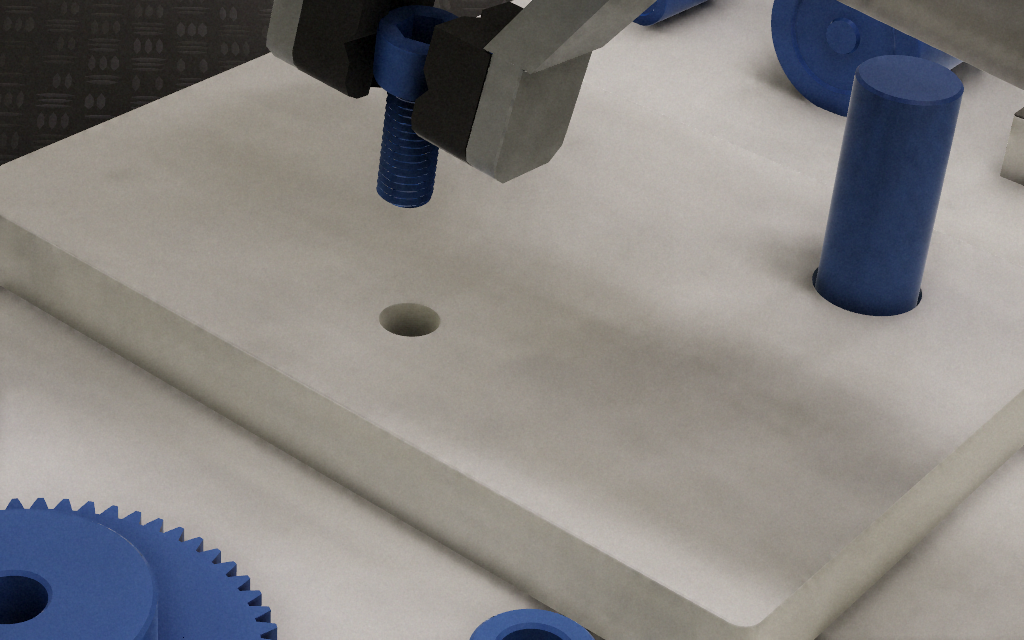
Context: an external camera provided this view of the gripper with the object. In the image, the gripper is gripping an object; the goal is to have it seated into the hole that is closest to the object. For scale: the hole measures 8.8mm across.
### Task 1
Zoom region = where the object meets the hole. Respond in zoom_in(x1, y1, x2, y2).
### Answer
zoom_in(200, 0, 630, 430)
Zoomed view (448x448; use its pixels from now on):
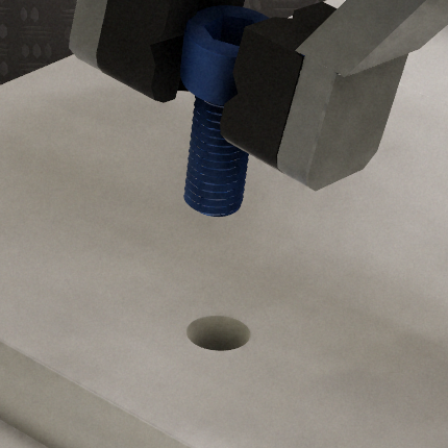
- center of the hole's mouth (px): (218, 332)
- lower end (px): (213, 200)
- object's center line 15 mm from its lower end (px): (224, 111)
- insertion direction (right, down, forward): [-0.08, 0.84, 0.54]
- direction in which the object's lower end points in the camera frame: [-0.13, 0.76, 0.63]
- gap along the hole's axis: 19.2 mm
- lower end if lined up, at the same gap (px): (225, 215)
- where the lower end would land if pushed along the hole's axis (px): (206, 317)
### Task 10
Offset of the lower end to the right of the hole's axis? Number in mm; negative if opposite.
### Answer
-1.9
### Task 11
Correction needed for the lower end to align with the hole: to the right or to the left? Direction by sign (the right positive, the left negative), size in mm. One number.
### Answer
1.9
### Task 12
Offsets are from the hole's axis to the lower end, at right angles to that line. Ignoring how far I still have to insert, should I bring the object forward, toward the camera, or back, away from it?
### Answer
I should bring it forward.
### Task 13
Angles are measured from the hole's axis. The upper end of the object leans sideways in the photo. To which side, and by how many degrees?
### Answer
Right, 3°
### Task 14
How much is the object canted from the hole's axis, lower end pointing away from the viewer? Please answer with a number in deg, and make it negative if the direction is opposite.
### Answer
7
